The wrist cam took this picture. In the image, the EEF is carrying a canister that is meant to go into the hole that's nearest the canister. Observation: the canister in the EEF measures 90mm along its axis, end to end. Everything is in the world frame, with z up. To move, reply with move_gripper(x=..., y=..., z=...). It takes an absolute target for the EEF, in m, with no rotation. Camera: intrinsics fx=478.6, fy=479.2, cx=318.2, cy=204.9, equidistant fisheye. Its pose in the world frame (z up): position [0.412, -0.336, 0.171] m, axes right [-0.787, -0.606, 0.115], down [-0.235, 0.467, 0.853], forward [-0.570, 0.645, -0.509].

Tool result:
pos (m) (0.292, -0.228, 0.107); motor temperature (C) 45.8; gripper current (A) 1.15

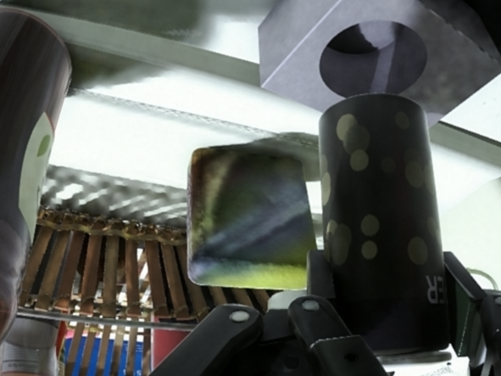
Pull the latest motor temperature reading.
45.8 C
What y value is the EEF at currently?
-0.228 m
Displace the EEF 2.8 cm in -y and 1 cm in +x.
move_gripper(x=0.302, y=-0.256, z=0.107)
